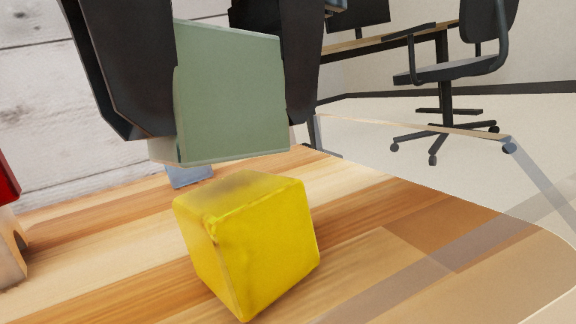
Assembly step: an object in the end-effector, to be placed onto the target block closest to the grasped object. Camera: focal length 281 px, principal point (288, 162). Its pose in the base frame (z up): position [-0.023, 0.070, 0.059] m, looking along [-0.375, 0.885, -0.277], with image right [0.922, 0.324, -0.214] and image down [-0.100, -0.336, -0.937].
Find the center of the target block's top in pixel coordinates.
(233, 188)
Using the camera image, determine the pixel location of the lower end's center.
(218, 158)
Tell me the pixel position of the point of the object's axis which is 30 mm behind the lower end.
(206, 45)
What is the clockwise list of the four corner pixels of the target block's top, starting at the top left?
(169, 198), (247, 166), (302, 176), (209, 224)
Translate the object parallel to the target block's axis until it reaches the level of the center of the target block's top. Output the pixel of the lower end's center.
(227, 190)
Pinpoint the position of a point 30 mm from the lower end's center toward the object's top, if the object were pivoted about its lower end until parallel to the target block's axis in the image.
(183, 43)
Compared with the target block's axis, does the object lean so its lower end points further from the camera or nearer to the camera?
Nearer
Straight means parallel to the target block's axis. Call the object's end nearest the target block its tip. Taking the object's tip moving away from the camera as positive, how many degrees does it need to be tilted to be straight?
7°
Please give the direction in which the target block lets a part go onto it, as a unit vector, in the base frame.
[0.00, 0.00, -1.00]
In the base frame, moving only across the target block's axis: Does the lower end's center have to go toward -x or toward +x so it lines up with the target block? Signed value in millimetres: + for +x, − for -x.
1
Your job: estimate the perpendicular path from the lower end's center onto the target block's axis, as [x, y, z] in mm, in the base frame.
[1.1, 1.3, 0.0]
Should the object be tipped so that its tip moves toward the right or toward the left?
Its tip should move toward the right.
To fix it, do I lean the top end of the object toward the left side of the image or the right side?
Left side
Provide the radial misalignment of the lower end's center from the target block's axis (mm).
2 mm
